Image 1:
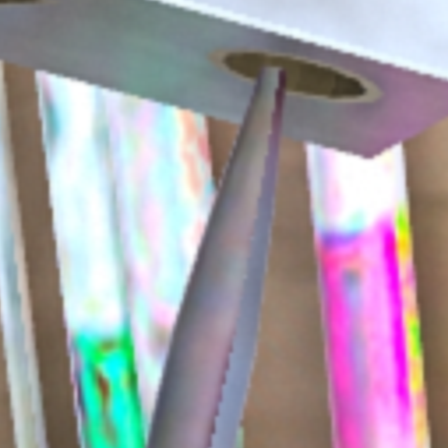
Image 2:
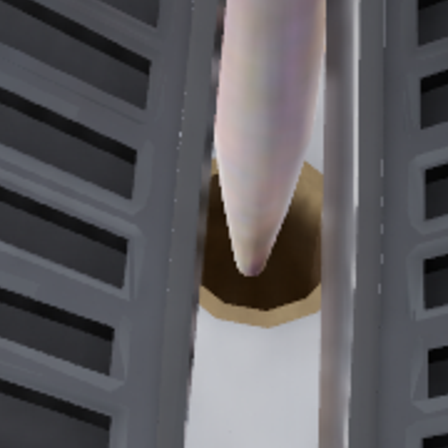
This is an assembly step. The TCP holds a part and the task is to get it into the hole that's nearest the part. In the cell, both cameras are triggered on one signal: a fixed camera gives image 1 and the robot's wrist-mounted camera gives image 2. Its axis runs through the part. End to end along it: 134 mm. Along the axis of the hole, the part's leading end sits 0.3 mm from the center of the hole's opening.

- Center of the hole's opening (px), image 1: (294, 75)
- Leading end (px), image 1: (274, 69)
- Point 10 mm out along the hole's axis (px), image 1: (267, 195)
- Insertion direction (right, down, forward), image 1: [0.22, -0.95, 0.20]
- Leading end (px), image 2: (250, 263)
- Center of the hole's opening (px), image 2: (258, 236)
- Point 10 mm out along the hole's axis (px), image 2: (266, 173)
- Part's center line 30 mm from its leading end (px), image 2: (269, 60)
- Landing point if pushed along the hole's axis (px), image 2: (250, 265)
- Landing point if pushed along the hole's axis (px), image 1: (274, 66)
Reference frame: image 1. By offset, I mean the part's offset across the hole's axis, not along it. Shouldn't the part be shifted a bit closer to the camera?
No
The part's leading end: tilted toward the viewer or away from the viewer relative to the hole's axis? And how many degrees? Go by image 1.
Away, 1°
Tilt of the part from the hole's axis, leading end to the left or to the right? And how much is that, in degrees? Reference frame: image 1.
0°
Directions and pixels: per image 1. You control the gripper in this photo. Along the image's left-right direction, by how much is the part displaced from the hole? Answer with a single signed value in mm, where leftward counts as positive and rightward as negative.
+1.7 mm
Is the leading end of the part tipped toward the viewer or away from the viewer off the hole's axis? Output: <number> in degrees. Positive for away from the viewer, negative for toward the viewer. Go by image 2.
0
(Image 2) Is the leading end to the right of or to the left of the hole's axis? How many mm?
Left, 0.4 mm
